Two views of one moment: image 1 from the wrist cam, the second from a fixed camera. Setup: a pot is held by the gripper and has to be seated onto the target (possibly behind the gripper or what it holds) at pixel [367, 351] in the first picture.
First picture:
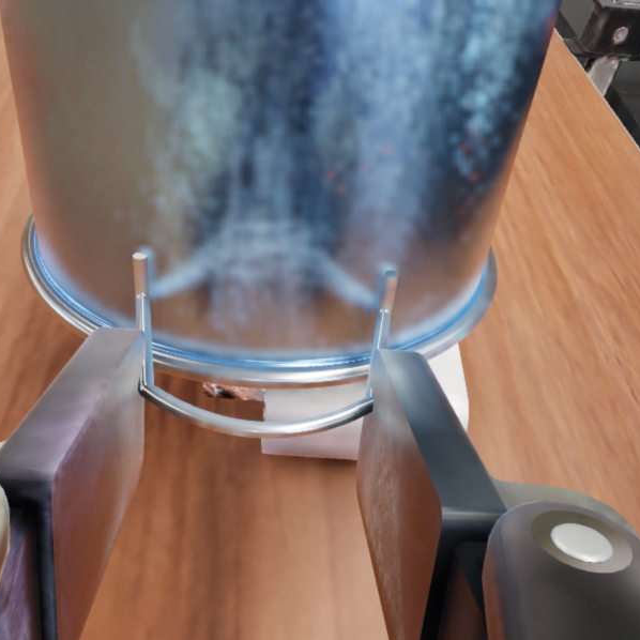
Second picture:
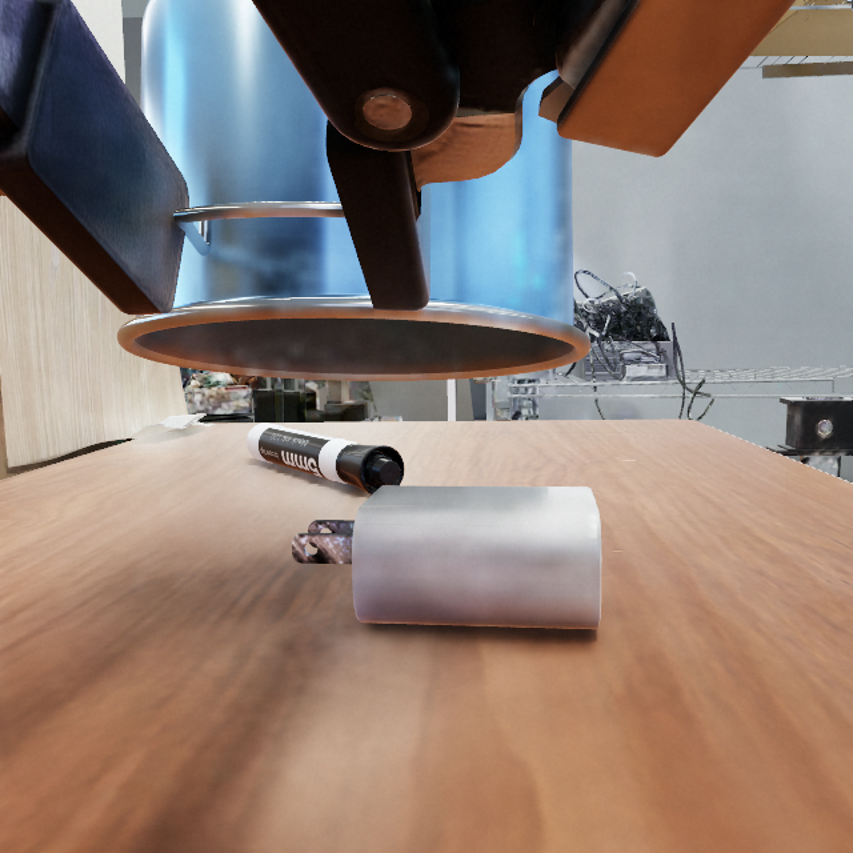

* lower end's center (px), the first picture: (267, 237)
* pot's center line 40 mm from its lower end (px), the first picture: (280, 37)
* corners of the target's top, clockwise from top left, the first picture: (271, 300), (456, 316), (472, 408), (264, 392)
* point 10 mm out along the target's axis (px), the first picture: (373, 322)
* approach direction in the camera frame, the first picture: [-0.10, 0.68, 0.73]
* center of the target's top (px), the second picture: (480, 495)
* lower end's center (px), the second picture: (359, 357)
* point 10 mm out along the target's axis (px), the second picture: (480, 448)
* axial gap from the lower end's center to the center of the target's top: 28.8 mm
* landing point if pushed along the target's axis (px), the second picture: (362, 491)
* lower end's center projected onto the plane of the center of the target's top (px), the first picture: (261, 330)
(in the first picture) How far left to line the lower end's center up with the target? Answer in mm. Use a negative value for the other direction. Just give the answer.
-26.1
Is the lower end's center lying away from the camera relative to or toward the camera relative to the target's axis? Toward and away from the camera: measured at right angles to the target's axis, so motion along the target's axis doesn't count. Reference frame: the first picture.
away
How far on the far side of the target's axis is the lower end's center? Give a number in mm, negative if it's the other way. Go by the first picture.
1.6
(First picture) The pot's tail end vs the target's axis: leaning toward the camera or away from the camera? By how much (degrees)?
away, 9.0°
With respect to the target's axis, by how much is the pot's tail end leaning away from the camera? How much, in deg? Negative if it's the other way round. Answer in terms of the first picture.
9.0
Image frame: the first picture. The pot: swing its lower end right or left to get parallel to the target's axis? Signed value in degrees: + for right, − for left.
-0.9
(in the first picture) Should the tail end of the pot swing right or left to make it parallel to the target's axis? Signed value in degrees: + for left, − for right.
-0.9
